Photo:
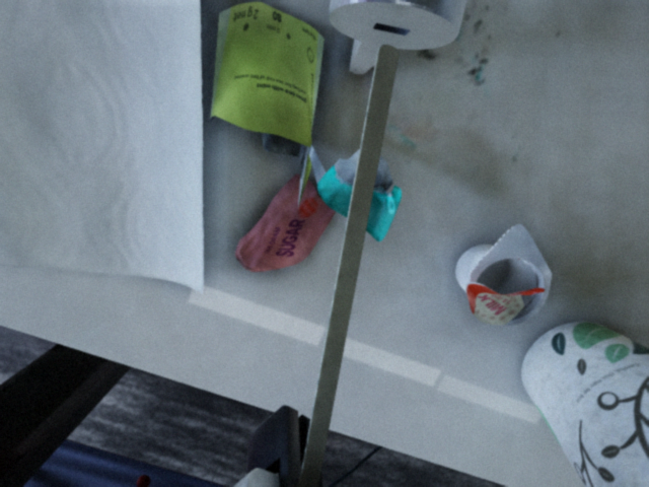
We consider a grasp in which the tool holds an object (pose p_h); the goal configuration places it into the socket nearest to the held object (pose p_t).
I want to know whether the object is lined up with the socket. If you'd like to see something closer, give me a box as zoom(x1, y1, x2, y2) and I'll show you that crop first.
zoom(280, 0, 500, 220)
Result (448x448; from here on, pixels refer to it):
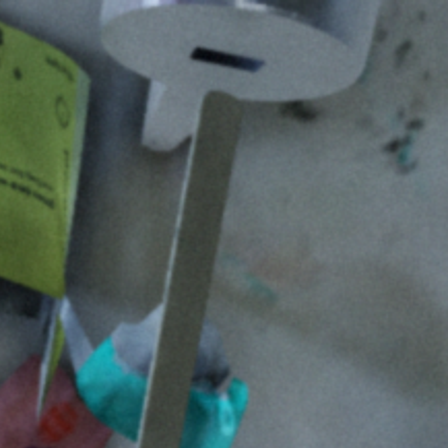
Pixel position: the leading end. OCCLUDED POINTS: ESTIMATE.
(223, 93)
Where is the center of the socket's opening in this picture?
(227, 60)
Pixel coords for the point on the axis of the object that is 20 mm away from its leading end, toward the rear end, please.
(195, 244)
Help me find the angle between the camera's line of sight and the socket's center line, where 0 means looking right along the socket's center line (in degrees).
73.2
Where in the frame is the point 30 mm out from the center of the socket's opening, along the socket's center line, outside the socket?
(184, 282)
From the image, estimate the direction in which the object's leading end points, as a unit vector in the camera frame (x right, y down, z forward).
[0.17, -0.98, -0.09]
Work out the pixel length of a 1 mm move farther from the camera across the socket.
2.5
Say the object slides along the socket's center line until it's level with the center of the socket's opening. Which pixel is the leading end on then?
(232, 47)
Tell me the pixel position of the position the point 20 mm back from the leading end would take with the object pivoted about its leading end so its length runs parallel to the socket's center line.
(193, 249)
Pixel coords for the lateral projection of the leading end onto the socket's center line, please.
(218, 104)
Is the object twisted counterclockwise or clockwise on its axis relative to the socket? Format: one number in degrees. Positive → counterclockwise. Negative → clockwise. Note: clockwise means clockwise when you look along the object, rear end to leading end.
-7.8
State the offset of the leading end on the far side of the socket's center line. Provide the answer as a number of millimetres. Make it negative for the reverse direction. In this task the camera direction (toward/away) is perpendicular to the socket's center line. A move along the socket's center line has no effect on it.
-5.1
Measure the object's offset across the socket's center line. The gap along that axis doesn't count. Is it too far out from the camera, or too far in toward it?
Too far in toward the camera, 5.1 mm.
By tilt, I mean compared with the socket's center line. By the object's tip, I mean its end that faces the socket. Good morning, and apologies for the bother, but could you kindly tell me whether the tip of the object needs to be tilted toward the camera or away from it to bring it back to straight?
Toward
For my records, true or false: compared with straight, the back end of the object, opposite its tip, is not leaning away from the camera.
True
